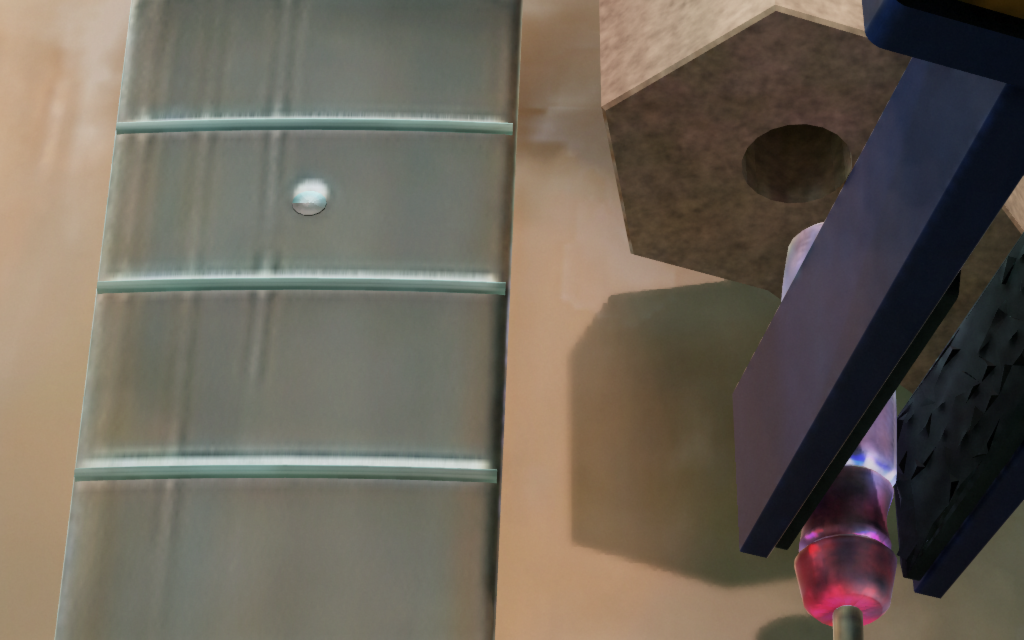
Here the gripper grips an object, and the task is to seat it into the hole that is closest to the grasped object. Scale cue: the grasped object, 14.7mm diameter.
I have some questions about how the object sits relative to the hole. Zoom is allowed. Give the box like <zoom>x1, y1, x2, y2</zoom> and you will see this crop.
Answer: <zoom>454, 0, 1024, 570</zoom>
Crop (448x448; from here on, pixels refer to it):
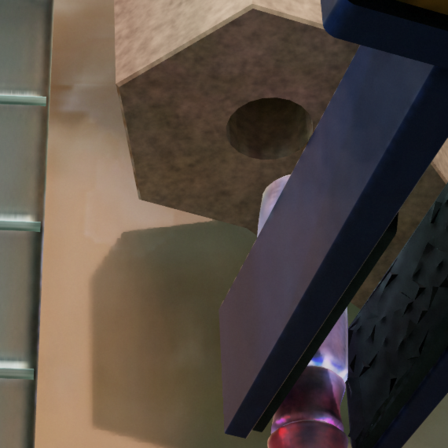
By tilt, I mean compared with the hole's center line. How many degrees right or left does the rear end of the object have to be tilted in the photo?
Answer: 2° right.
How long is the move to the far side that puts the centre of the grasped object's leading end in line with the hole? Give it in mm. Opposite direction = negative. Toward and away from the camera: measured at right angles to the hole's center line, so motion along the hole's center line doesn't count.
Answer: 2.9
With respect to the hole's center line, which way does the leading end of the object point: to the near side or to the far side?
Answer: near side
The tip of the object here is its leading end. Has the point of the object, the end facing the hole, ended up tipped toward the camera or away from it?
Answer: Toward the camera
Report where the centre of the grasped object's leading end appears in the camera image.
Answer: [298, 190]
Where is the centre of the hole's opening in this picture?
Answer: [269, 129]
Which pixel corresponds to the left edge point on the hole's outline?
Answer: [225, 133]
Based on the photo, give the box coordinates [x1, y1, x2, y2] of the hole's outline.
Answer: [226, 97, 312, 159]
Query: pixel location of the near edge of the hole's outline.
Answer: [266, 97]
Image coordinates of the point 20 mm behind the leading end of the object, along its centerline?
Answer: [301, 287]
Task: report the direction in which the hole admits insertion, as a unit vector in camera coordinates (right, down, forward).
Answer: [0.01, -0.74, 0.68]
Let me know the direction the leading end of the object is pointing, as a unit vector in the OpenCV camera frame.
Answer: [0.03, -0.82, 0.57]
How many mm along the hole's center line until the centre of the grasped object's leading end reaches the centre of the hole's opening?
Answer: 18.6 mm
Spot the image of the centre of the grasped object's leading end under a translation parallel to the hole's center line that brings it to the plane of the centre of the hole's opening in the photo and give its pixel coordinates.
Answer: [291, 115]
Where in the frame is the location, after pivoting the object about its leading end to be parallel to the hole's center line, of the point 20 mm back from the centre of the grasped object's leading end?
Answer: [306, 276]
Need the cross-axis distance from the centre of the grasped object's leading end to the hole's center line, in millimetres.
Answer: 5.0
